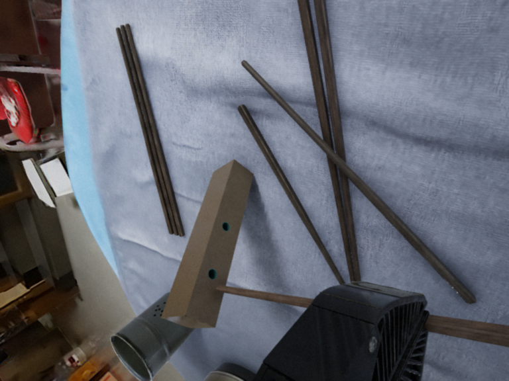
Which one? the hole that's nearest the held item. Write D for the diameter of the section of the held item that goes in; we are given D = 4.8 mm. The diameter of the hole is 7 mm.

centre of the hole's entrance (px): (212, 274)
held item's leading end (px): (217, 288)
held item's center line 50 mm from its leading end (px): (273, 297)
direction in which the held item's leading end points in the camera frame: [-0.77, 0.10, 0.63]
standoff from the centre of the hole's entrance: 4 mm
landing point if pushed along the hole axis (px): (214, 288)
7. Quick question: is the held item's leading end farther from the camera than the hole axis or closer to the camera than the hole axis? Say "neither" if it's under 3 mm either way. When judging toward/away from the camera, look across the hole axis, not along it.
neither
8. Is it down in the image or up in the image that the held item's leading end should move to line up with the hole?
up
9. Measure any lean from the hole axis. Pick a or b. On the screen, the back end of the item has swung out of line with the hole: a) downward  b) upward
a
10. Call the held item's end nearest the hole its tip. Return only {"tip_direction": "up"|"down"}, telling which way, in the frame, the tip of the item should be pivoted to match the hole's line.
{"tip_direction": "down"}
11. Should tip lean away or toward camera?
away
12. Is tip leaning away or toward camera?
toward
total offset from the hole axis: 10 mm
